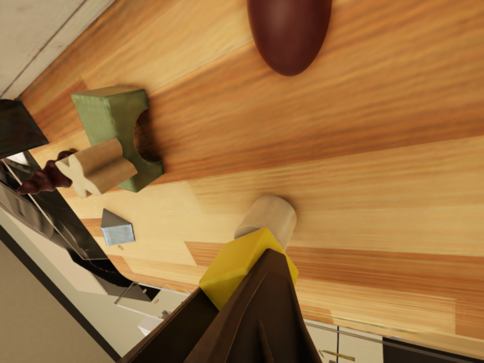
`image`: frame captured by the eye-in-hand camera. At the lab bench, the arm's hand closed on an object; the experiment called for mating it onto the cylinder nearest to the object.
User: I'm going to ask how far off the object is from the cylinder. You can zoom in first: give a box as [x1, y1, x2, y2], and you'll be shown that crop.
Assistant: [200, 170, 340, 310]
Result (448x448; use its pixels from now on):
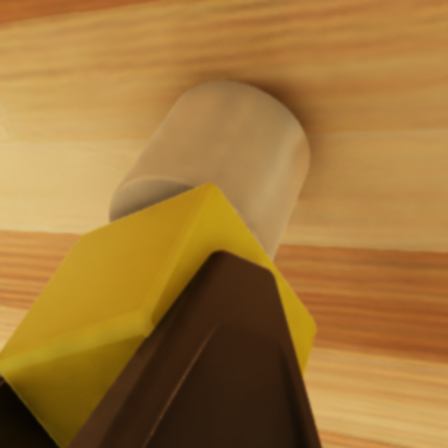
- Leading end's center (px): (195, 275)
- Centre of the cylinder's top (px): (182, 245)
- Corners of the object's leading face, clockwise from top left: (81, 231), (213, 176), (321, 324), (179, 359)
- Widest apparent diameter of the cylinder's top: 174 px
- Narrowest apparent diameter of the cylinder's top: 110 px
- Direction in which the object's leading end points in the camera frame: [0.39, -0.41, 0.82]
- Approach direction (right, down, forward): [0.43, -0.49, 0.76]
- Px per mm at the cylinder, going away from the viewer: 3.8
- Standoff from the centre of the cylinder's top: 4 mm
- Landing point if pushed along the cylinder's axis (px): (203, 257)

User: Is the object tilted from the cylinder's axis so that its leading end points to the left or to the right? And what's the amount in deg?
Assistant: Left, 0.6°

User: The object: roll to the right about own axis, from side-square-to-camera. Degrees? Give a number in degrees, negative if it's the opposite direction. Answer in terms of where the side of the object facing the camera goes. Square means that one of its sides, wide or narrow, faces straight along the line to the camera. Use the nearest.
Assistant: 34.9

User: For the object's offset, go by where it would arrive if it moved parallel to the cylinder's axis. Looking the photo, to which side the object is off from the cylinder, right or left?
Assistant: Right

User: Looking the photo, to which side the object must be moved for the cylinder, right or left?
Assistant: Left

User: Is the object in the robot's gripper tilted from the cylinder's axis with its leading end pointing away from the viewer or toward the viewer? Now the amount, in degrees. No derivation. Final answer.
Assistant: Away, 6.1°

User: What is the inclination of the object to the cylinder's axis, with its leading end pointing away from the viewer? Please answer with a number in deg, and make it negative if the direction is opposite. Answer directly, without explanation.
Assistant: 6.1
